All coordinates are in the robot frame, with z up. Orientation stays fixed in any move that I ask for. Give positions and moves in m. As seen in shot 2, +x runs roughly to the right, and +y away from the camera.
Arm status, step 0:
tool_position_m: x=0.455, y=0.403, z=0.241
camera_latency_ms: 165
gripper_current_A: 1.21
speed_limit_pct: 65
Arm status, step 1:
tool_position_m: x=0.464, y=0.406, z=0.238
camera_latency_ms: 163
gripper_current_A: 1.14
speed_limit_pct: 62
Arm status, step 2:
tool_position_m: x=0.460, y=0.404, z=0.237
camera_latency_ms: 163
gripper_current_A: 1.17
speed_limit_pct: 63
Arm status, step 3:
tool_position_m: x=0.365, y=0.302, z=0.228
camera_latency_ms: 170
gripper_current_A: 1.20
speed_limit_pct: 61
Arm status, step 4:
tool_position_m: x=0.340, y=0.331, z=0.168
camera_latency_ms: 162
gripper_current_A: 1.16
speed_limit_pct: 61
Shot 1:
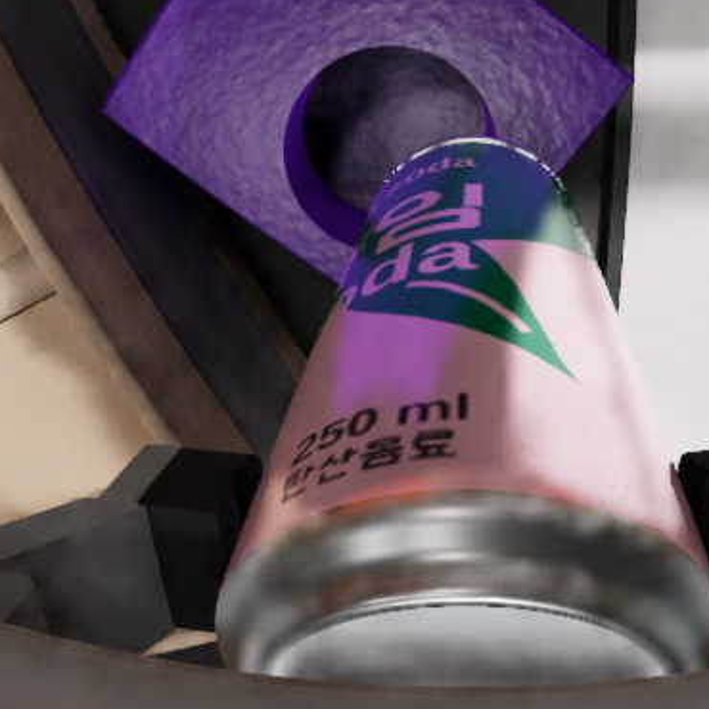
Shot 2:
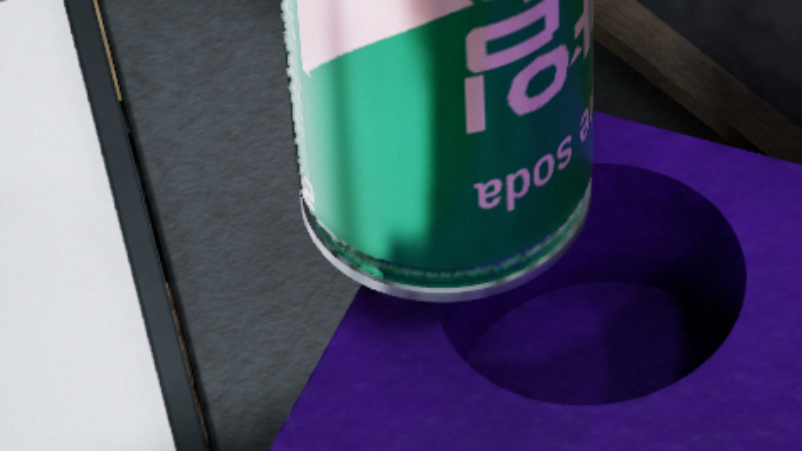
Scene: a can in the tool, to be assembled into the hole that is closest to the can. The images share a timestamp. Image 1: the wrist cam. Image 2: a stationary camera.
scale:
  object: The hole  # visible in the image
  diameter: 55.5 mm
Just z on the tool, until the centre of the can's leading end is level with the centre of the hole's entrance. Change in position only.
x=0.000, y=0.000, z=-0.011

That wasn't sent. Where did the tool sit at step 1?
x=0.464, y=0.406, z=0.238

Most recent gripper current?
1.16 A

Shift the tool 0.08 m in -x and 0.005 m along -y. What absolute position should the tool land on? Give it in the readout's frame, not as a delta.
x=0.260, y=0.326, z=0.168
